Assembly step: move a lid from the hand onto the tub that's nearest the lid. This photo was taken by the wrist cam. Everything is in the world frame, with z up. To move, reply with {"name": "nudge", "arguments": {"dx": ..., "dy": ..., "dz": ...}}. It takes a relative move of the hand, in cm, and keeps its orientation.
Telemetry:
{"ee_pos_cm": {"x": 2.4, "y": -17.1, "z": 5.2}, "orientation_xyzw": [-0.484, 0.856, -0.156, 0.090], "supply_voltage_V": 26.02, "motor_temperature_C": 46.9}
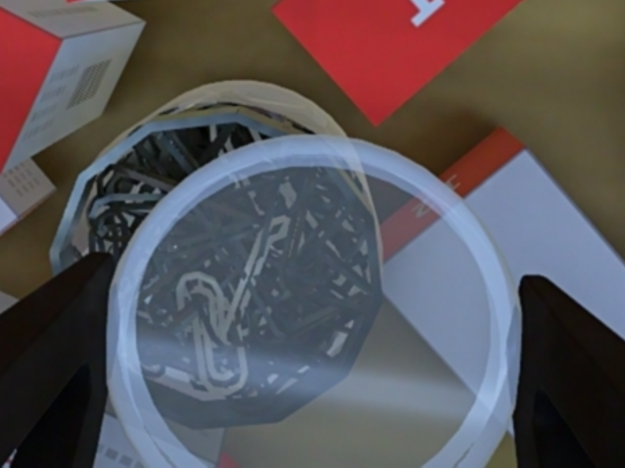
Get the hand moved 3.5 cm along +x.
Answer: {"name": "nudge", "arguments": {"dx": 3.5, "dy": 0.0, "dz": 0.0}}
